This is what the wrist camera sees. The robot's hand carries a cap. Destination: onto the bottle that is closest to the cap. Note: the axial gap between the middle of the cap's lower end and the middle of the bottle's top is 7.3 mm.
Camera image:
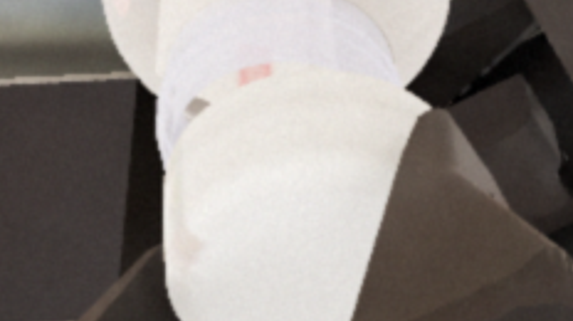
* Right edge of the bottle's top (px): (405, 147)
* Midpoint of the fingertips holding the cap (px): (316, 213)
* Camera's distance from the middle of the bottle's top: 20.2 cm
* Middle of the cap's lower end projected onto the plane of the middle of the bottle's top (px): (314, 151)
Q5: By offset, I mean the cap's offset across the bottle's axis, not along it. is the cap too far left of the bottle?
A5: no
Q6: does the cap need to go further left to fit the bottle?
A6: yes
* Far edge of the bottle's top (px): (289, 242)
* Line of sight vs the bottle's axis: 40°
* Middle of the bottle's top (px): (283, 153)
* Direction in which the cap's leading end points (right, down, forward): [-0.06, -0.62, 0.78]
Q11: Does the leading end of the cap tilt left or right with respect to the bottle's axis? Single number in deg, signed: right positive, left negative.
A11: 0
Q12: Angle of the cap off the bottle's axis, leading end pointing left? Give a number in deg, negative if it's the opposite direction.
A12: 0
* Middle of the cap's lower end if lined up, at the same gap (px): (285, 187)
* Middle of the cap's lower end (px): (316, 185)
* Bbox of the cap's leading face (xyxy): [164, 64, 465, 291]
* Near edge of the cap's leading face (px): (310, 63)
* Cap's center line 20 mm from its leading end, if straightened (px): (322, 288)
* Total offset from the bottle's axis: 4 mm
